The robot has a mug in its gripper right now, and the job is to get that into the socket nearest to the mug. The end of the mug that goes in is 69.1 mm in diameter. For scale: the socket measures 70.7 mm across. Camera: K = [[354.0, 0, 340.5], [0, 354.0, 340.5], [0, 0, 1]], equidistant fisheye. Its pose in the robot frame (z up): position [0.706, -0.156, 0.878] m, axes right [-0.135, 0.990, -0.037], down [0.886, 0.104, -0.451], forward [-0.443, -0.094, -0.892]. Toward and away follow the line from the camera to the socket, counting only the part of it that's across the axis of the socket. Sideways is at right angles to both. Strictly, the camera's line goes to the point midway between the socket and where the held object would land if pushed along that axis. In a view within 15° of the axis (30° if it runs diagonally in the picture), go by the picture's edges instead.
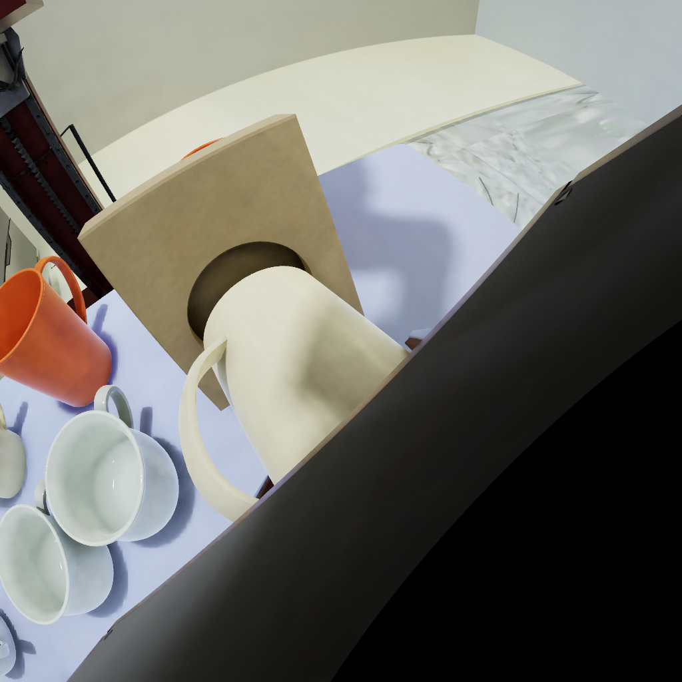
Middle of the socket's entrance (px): [254, 306]
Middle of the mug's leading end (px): [265, 324]
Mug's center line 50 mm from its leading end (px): [320, 392]
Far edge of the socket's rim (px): [282, 348]
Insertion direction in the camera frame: [-0.49, -0.53, 0.69]
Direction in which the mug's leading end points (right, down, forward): [-0.60, -0.61, 0.52]
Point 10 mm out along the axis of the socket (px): [260, 315]
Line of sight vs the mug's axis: 49°
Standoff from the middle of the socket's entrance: 10 mm
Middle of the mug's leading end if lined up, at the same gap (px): [260, 315]
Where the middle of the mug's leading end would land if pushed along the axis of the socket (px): [259, 315]
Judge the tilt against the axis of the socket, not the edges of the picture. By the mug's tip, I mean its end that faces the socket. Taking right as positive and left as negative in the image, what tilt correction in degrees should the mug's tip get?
4°
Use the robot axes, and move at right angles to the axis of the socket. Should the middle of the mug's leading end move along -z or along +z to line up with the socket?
+z
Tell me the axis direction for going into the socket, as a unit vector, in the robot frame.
[-0.71, -0.61, -0.35]
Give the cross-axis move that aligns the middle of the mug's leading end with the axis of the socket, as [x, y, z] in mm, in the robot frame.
[-1.6, -1.6, 6.0]
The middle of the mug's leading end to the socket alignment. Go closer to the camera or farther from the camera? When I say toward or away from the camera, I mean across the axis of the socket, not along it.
Closer
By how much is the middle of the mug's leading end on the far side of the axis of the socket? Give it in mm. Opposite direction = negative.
6
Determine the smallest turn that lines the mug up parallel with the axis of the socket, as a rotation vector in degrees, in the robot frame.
[9, -7, -5]
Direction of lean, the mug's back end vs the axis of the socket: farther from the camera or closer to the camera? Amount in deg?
Farther, 12°
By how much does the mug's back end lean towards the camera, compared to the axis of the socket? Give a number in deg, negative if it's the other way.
-12
